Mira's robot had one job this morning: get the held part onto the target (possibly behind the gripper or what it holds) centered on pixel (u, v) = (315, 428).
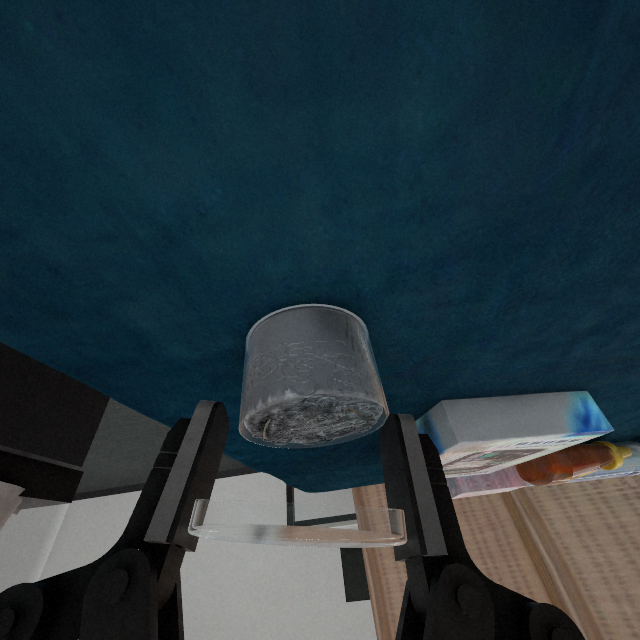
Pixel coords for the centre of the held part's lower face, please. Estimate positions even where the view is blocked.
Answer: (300, 505)
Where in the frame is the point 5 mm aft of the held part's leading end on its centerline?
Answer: (299, 526)
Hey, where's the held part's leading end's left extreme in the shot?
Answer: (201, 500)
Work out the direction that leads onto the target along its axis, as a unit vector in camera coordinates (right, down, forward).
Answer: [-0.10, -0.77, 0.63]
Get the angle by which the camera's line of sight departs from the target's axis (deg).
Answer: 72
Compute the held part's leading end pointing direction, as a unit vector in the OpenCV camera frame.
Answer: [0.04, -0.82, 0.57]
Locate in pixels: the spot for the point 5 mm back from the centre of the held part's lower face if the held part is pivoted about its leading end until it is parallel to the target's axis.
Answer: (301, 526)
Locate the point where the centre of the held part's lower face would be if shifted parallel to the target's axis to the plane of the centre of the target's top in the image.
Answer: (296, 420)
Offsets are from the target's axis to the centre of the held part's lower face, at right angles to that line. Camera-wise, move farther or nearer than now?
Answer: Farther
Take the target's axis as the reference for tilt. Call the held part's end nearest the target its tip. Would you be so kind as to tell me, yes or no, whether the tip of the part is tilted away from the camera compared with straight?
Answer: No
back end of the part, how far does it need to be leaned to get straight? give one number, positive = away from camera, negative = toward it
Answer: -4°
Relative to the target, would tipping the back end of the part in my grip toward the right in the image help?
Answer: Yes
